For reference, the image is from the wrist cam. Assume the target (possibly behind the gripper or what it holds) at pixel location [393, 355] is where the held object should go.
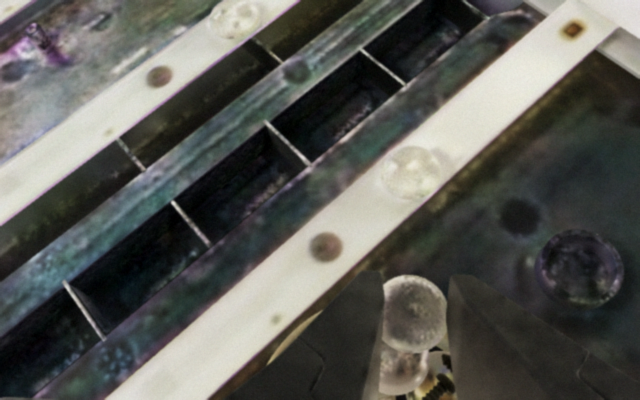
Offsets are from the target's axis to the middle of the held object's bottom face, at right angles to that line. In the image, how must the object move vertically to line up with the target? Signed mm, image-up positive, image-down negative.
-7 mm
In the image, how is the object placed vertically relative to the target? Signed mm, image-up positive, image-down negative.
+7 mm
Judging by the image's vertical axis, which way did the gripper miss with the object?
Up
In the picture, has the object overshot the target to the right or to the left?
It has overshot to the right.
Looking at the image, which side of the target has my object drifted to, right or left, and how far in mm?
Right, 3 mm
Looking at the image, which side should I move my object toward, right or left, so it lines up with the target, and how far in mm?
Left, 3 mm
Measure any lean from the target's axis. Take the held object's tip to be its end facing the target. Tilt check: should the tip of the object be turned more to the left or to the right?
right
